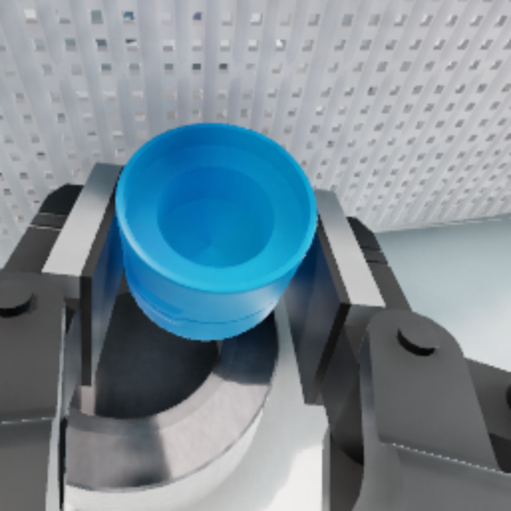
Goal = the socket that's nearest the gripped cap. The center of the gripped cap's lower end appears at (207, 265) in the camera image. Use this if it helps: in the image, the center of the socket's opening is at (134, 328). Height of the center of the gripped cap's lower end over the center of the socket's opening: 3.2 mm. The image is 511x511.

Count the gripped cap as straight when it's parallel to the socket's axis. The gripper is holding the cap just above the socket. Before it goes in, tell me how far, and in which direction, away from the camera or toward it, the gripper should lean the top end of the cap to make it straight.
7 degrees, away from the camera

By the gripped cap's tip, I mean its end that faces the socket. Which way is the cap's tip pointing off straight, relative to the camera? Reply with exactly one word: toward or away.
away

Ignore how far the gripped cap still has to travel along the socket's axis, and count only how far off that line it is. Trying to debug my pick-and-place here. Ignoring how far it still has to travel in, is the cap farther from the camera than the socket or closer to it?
Farther

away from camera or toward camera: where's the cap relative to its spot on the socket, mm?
away from camera, 12 mm
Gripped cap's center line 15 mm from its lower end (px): (214, 227)
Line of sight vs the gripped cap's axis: 27°
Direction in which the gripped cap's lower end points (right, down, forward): [-0.12, 0.54, 0.84]
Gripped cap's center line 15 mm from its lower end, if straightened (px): (210, 219)
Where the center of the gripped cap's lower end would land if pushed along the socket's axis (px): (206, 273)
